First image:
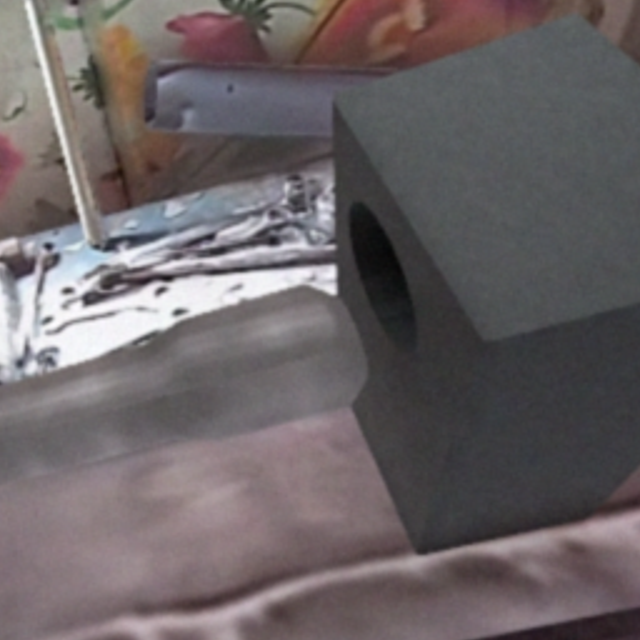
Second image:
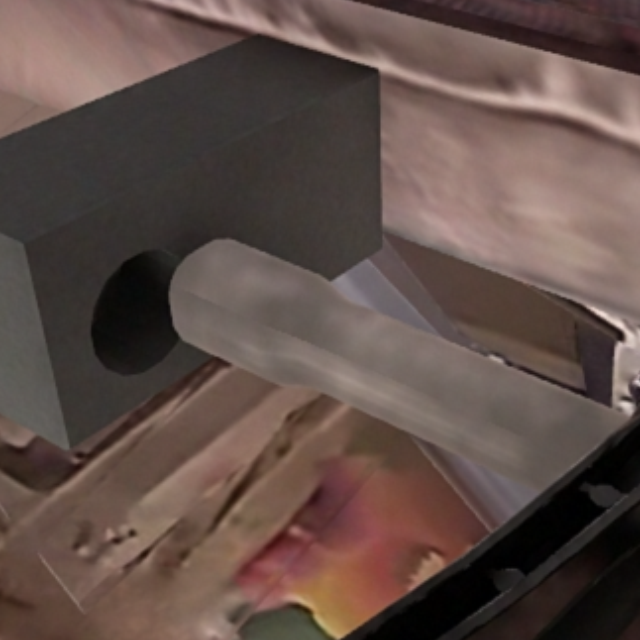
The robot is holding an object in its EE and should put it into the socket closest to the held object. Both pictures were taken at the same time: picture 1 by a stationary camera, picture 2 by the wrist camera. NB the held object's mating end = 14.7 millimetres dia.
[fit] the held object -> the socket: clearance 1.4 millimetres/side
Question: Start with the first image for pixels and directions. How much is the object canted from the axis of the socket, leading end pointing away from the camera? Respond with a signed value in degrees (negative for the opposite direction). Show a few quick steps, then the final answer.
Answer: If it were straight, the object would be seen about 80° from end-on
It's seen about 80° from end-on
Its rear end leans 80 - 80 = 0°
Final answer: 0
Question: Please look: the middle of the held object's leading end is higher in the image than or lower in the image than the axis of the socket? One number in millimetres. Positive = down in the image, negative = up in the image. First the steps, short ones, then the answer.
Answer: Leading end at (350, 337), socket at (379, 277)
Gap along the axis ≈ 4.4 mm
Pushed straight in, it lands at (389, 326)
Its miss has a component of 50.5 px down in the image
Scale that way ≈ 9.06 px/mm
Offset = 50.5 / 9.06 = 5.6 mm
Final answer: 5.6
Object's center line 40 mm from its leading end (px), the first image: (28, 427)
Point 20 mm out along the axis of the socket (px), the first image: (204, 327)
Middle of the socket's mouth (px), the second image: (143, 313)
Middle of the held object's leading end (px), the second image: (196, 285)
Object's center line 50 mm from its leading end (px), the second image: (513, 424)
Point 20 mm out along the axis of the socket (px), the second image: (255, 366)
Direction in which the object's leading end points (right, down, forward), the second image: [-0.82, -0.36, 0.43]
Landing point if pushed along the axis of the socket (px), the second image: (172, 275)
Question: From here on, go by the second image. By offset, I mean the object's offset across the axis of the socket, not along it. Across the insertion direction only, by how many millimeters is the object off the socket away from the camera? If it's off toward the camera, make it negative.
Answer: +2.0 mm
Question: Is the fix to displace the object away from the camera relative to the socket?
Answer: No
